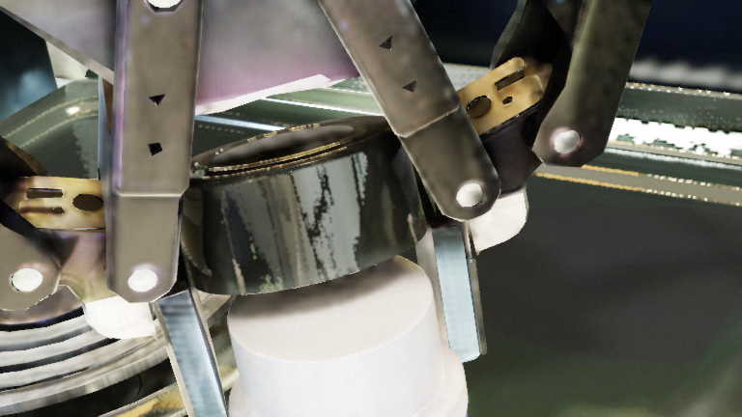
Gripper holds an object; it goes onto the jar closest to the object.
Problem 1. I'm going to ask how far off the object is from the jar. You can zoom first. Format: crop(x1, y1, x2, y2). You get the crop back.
crop(100, 30, 480, 410)
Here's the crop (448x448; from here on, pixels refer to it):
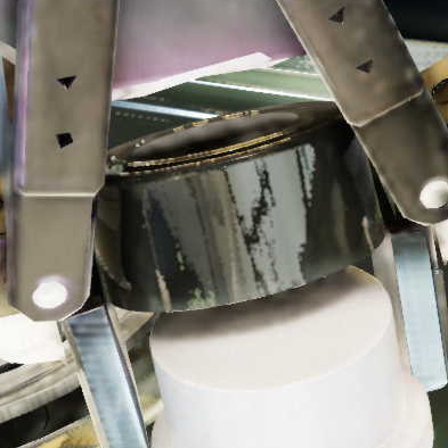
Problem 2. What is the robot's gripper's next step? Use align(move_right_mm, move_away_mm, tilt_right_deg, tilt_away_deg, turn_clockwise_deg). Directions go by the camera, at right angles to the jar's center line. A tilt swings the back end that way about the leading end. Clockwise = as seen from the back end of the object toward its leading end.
align(1.8, -4.3, 2, -16, 0)
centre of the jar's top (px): [269, 318]
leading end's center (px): [246, 263]
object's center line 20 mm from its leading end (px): [217, 140]
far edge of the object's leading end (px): [242, 233]
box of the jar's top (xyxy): [149, 255, 390, 389]
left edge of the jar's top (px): [147, 343]
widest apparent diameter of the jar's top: 244 px
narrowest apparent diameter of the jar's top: 127 px
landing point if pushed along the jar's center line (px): [255, 306]
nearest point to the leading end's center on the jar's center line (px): [261, 274]
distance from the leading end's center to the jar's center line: 4.7 mm
